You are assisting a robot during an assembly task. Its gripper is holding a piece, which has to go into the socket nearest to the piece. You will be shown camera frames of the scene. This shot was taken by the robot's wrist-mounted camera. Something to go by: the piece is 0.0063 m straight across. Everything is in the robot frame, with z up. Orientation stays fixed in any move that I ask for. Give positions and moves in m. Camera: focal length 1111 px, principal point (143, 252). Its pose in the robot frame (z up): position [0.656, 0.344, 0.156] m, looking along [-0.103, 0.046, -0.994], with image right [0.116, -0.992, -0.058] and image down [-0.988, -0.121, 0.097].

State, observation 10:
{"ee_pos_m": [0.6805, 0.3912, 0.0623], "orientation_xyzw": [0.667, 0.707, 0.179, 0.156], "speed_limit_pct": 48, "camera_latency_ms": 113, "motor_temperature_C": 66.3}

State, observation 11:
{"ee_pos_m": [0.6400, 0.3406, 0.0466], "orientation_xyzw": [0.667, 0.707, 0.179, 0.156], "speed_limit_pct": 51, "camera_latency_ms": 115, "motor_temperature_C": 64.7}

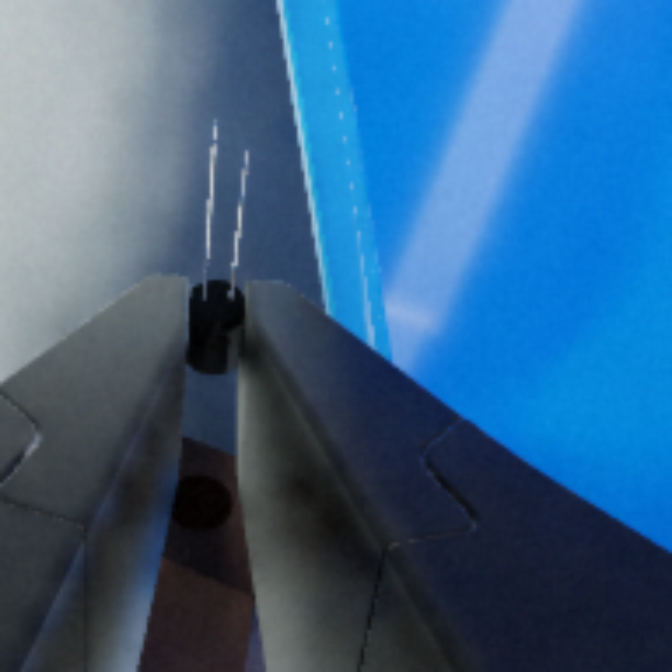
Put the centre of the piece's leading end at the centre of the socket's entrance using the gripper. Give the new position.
[0.6211, 0.3397, 0.0358]
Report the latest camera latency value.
115 ms
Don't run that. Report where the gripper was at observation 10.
[0.6805, 0.3912, 0.0623]
